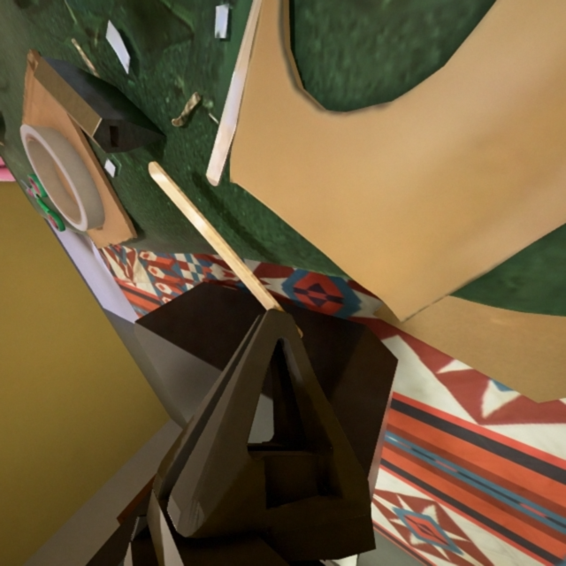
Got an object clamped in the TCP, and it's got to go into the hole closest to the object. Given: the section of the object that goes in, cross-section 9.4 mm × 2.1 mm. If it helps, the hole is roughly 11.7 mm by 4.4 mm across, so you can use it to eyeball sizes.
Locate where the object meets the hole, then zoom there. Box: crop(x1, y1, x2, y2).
crop(70, 50, 250, 230)
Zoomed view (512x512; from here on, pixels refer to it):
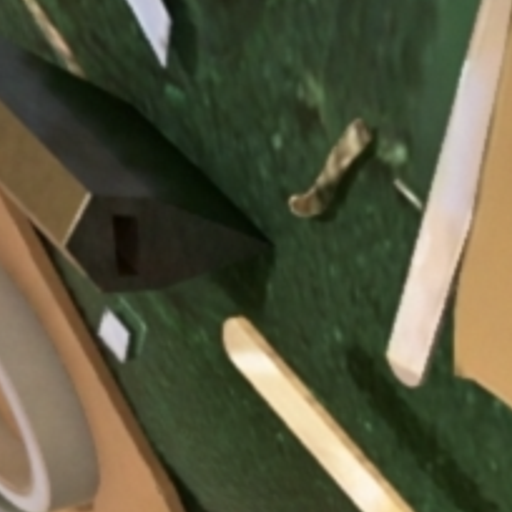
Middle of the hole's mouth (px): (127, 246)
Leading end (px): (228, 328)
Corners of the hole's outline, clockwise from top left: (111, 214), (137, 215), (141, 275), (117, 276)
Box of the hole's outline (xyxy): [111, 214, 141, 276]
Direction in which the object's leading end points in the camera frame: [-0.64, -0.76, -0.07]

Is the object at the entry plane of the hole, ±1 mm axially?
No
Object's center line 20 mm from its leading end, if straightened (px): (301, 402)
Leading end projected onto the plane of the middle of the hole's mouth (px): (121, 218)
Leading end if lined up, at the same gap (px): (230, 353)

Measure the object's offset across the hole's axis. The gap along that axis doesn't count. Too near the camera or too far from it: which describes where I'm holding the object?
Too near the camera.

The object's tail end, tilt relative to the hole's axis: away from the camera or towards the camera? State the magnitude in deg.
9° away
